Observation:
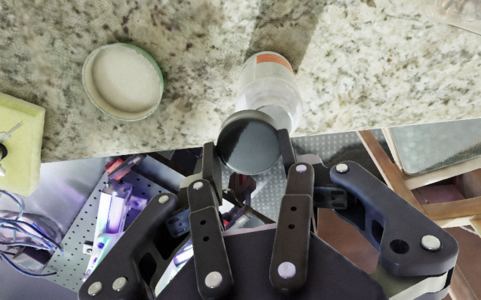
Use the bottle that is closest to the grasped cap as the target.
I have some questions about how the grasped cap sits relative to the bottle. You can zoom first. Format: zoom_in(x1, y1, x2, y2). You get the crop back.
zoom_in(170, 40, 320, 190)
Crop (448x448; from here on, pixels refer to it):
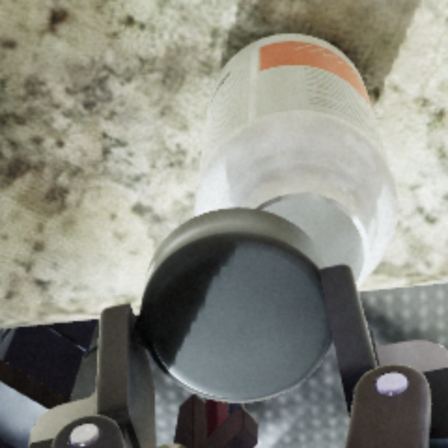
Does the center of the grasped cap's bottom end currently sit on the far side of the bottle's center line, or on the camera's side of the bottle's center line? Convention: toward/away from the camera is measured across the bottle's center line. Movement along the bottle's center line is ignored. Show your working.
Leading end at (238, 292), bottle at (299, 257)
Gap along the axis ≈ 13.7 mm
Pushed straight on, it lands at (239, 263)
Its miss has a component of 4.0 px away from the camera
Scale that way ≈ 3.94 px/mm
Offset = 4.0 / 3.94 = 1.0 mm
Answer: Far side
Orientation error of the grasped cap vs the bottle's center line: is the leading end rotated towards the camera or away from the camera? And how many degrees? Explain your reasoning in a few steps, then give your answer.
If it were straight, the grasped cap would be seen about 29° from end-on
It's seen about 29° from end-on
Its rear end leans 29 - 29 = 0°
Answer: 0°
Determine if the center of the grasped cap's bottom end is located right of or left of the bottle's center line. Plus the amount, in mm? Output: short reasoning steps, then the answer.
Leading end at (238, 292), bottle at (299, 257)
Gap along the axis ≈ 13.7 mm
Pushed straight on, it lands at (239, 263)
Its miss has a component of 60.6 px left
Scale that way ≈ 4.41 px/mm
Offset = 60.6 / 4.41 = 13.7 mm
Answer: Left, 13.7 mm
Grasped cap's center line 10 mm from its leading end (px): (237, 315)
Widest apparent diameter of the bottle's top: 140 px
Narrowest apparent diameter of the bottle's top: 124 px
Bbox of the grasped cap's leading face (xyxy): [145, 206, 331, 370]
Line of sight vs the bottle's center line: 27°
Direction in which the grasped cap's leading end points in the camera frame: [0.03, -0.51, 0.86]
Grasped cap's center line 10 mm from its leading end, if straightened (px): (237, 315)
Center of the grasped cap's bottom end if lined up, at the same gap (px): (302, 286)
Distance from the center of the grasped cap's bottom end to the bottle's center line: 13.8 mm
